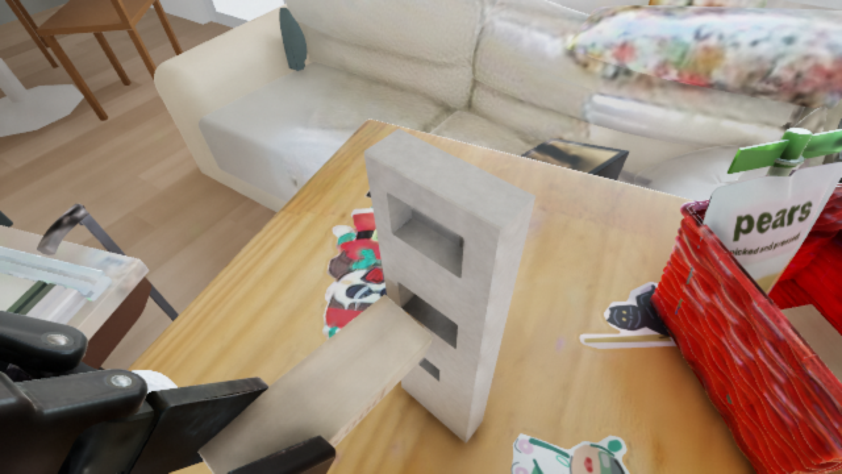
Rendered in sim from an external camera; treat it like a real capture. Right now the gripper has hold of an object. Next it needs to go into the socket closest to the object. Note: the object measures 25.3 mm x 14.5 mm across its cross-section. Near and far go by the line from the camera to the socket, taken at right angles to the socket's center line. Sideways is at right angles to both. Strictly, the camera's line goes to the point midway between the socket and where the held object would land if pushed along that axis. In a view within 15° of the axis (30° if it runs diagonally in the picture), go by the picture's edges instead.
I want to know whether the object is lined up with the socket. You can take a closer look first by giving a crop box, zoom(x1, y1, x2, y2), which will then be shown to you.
zoom(220, 154, 540, 474)
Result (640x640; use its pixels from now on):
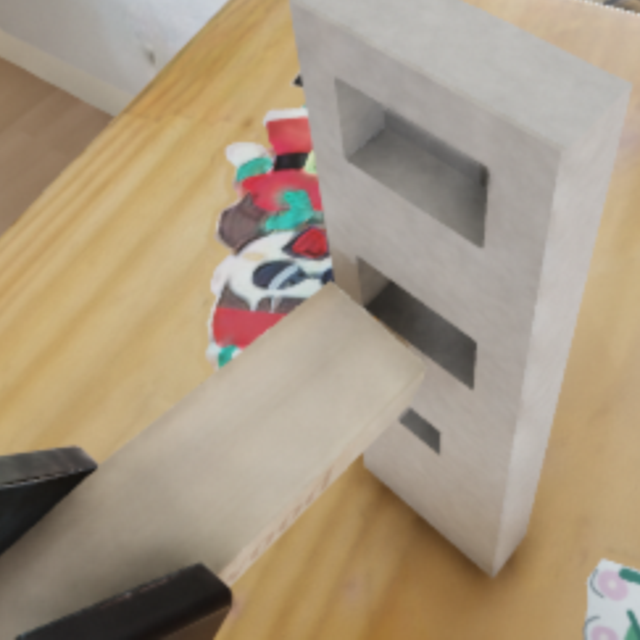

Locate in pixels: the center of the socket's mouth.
(414, 323)

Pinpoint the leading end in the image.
(372, 340)

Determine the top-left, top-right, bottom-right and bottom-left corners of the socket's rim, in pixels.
(356, 254), (477, 342), (473, 391), (362, 307)

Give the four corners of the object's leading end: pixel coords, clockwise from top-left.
(330, 278), (429, 365), (412, 402), (321, 318)

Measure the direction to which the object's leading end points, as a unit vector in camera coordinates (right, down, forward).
[0.64, -0.47, 0.61]

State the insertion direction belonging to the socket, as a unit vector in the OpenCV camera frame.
[0.66, -0.57, 0.49]

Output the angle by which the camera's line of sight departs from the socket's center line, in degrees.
67.7

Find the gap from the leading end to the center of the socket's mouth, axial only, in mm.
8.4

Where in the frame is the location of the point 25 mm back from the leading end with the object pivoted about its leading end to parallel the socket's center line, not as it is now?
(277, 435)

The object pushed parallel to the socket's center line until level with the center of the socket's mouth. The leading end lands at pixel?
(400, 312)

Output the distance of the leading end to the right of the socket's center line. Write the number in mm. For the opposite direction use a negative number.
-3.5

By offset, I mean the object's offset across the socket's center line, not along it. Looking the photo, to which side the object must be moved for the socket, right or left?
Right

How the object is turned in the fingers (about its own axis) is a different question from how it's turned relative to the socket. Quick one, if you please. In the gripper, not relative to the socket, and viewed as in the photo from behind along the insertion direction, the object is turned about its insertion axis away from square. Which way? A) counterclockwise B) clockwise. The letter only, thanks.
B

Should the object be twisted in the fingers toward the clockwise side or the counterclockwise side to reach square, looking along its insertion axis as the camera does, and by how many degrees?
the counterclockwise side, 9.4 degrees

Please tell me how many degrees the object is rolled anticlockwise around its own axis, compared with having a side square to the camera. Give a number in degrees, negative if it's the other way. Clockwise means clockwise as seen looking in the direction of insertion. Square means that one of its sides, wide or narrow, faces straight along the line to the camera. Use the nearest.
+15.2

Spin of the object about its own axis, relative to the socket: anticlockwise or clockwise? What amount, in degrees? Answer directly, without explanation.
9.5 deg clockwise

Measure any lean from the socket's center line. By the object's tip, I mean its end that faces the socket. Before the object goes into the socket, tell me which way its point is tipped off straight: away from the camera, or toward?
Away

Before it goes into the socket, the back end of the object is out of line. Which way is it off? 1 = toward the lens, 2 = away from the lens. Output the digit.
1
